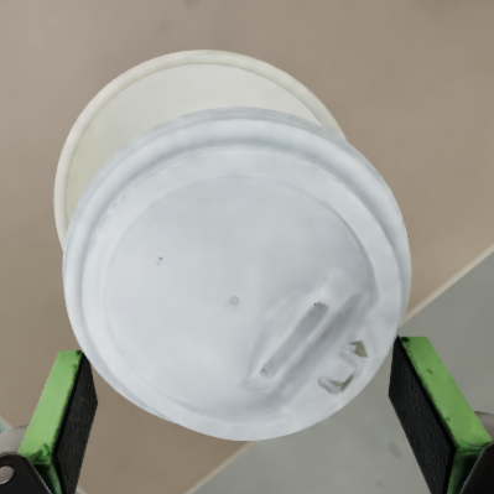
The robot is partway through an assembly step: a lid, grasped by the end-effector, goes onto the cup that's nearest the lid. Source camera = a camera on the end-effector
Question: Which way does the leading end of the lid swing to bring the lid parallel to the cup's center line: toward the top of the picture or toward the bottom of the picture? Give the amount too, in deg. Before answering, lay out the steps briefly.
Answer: Leading end at x=232, y=282
10 mm back along its center line: x=234, y=299
If it were straight, that would be at x=233, y=294
The difference has a component of 5.4 px toward the bottom of the picture
At about 3.77 px/mm, that's 5.4 / 3.77 = 1.4 mm
Its tail end leans asin(1.4 / 10) = 8° that way, so its leading end points toward the top of the picture
Final answer: Down, 8°
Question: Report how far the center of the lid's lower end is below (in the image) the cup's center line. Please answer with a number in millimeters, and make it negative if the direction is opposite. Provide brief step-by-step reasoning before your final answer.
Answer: Leading end at x=232, y=282, cup at x=204, y=211
Gap along the axis ≈ 12.9 mm
Pushed straight on, it lands at x=230, y=268
Its miss has a component of 56.6 px toward the bottom of the picture
Scale that way ≈ 3.34 px/mm
Offset = 56.6 / 3.34 = 16.9 mm
Final answer: 16.9
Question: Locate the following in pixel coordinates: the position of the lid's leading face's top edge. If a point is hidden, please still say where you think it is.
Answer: x=238, y=106
